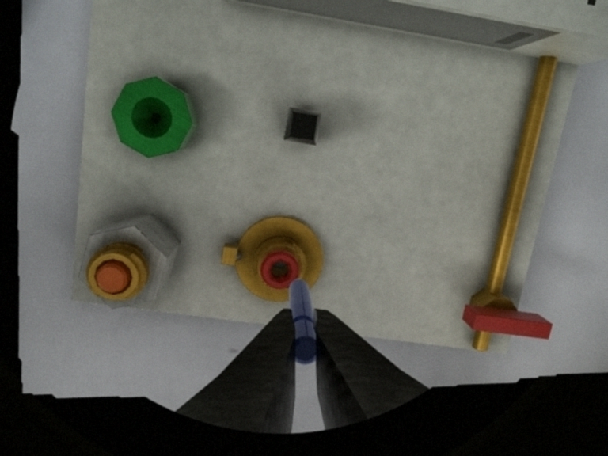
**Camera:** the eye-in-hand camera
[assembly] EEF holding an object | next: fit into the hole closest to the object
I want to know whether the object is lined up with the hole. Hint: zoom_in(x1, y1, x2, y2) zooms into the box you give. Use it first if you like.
zoom_in(230, 240, 330, 340)
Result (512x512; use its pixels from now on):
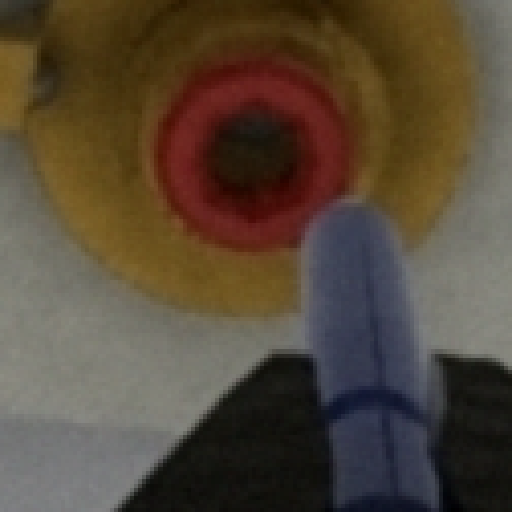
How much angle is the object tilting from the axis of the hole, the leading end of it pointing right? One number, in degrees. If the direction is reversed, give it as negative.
1
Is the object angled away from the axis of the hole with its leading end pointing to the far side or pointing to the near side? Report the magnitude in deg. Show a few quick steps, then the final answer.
If it were straight, the object would be seen about 18° from end-on
It's seen about 13° from end-on
Its rear end leans 18 - 13 = 5° to the near side, so its leading end points to the far side
Answer: Far side, 5 deg
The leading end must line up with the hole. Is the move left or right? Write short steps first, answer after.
Leading end at (348, 218), hole at (254, 161)
Gap along the axis ≈ 25.6 mm
Pushed straight in, it lands at (334, 131)
Its miss has a component of 82.2 px right
Scale that way ≈ 11.13 px/mm
Offset = 82.2 / 11.13 = 7.4 mm
Answer: Left
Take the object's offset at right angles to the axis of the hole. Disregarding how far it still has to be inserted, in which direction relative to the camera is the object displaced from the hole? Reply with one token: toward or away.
toward
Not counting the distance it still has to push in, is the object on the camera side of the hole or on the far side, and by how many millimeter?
On the camera side, 2.0 mm.
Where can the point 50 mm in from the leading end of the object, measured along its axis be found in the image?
(368, 410)
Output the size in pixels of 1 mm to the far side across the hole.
10.7
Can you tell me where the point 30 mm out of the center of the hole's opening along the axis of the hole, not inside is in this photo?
(260, 269)
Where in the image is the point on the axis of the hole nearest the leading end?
(259, 252)
